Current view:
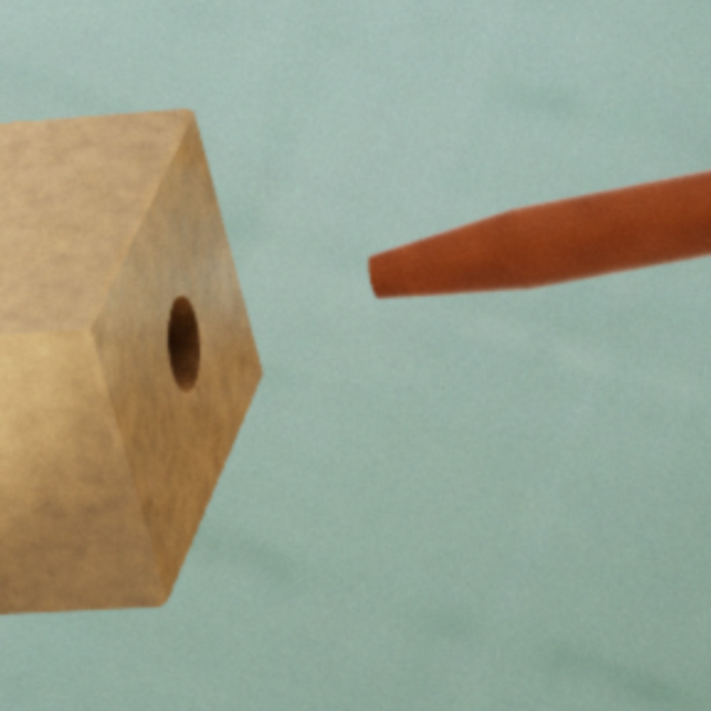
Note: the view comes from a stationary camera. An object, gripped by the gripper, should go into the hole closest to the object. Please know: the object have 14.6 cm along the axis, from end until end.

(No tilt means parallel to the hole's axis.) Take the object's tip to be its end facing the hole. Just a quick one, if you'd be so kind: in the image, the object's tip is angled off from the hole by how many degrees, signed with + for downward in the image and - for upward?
+7°
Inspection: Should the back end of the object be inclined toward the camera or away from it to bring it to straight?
The back end should be inclined 3° toward the camera.
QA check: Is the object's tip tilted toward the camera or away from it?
The tip is tilted 3° toward the camera.
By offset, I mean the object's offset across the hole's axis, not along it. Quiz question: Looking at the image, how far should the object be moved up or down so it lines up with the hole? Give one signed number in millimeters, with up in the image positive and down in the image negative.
-4 mm
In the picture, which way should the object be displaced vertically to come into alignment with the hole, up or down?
Down
